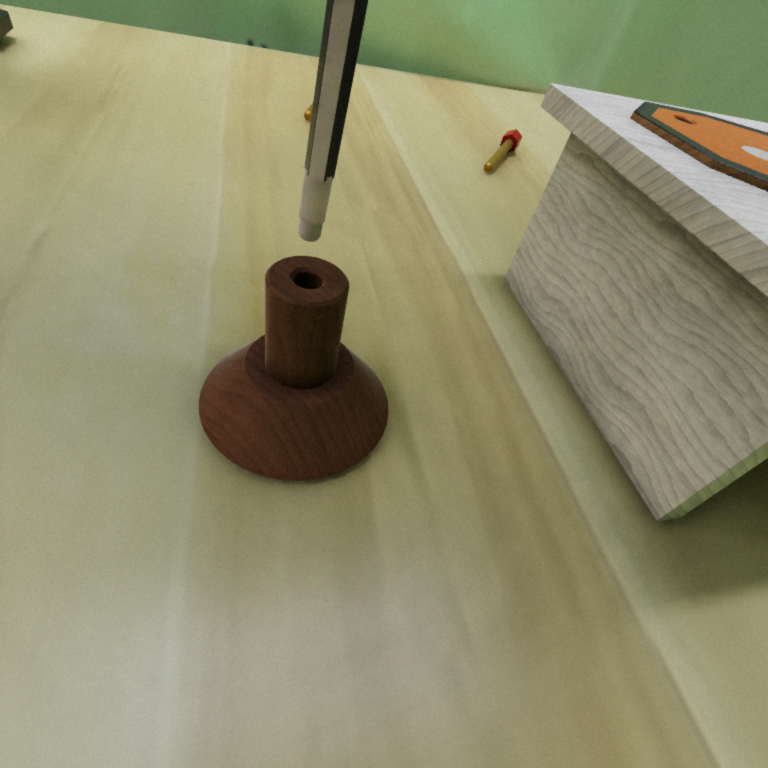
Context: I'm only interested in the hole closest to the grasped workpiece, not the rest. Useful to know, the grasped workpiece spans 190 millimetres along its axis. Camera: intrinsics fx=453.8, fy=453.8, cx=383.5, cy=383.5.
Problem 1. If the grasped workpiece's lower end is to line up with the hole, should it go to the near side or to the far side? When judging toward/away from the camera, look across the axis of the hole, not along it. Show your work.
Leading end at (308, 235), hole at (308, 277)
Gap along the axis ≈ 12.7 mm
Pushed straight in, it lands at (306, 272)
Its miss has a component of 5.0 px to the far side
Scale that way ≈ 1.87 px/mm
Offset = 5.0 / 1.87 = 2.7 mm
Answer: near side
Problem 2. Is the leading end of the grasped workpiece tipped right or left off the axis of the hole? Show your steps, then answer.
Leading end at (308, 235)
50 mm back along its center line: (341, 38)
If it were straight, that would be at (325, 26)
The difference has a component of 16.4 px right
At about 4.85 px/mm, that's 16.4 / 4.85 = 3.4 mm
Its top leans asin(3.4 / 50) = 4° that way, so its leading end points left
Answer: left
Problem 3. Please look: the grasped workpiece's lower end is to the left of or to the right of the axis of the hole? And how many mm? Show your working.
Leading end at (308, 235), hole at (308, 277)
Gap along the axis ≈ 12.7 mm
Pushed straight in, it lands at (306, 272)
Its miss has a component of 2.7 px left
Scale that way ≈ 3.26 px/mm
Offset = 2.7 / 3.26 = 0.8 mm
Answer: left, 0.8 mm
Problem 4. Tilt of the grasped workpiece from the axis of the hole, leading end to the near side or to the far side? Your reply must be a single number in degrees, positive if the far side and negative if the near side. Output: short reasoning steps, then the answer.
If it were straight, the grasped workpiece would be seen about 60° from end-on
It's seen about 53° from end-on
Its top leans 60 - 53 = 7° to the near side, so its leading end points to the far side
Answer: 7
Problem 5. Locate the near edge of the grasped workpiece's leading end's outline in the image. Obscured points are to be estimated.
(308, 243)
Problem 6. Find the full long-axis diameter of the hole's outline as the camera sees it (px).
33 px
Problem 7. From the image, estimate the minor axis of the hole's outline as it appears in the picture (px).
19 px
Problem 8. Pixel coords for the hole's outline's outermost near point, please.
(307, 287)
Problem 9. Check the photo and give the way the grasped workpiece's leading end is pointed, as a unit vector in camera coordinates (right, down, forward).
[-0.26, 0.57, 0.78]
